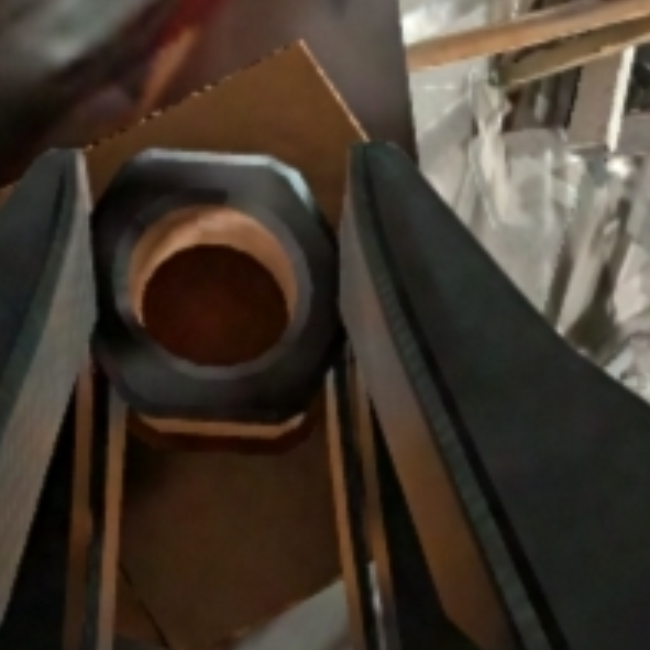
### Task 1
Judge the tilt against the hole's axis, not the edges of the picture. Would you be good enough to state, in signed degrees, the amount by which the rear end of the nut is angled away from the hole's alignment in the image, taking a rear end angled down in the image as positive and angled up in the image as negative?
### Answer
+3°

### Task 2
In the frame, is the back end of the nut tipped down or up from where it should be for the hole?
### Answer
down
